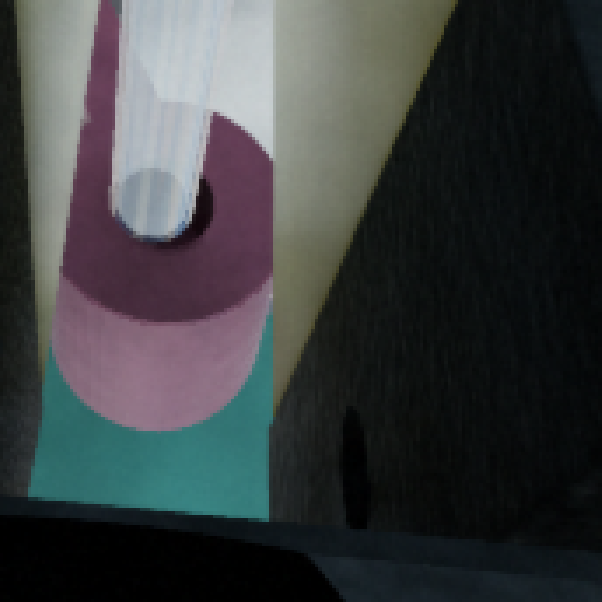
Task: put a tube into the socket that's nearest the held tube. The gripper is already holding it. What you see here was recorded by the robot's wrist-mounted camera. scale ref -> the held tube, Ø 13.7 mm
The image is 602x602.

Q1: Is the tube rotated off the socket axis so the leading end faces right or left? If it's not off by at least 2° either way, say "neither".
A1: neither

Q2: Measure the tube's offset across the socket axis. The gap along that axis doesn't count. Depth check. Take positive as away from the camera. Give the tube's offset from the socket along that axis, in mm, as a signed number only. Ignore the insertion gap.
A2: -1.5

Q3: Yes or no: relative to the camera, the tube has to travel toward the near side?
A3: No

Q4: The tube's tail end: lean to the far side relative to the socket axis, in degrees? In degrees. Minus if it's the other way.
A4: -4.9

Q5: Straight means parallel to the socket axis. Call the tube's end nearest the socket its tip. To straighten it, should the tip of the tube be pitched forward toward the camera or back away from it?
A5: The tip should be pitched forward toward the camera.

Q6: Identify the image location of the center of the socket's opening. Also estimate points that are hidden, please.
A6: x=165, y=201

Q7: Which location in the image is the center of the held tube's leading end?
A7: x=152, y=201

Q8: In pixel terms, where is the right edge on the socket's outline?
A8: x=214, y=206

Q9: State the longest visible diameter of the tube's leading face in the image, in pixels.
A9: 84 px

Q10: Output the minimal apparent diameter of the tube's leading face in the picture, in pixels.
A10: 79 px

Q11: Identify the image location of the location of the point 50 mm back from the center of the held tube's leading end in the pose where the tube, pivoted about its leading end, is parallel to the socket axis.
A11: x=167, y=1

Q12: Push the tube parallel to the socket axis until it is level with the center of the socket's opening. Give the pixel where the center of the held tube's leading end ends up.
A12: x=152, y=208
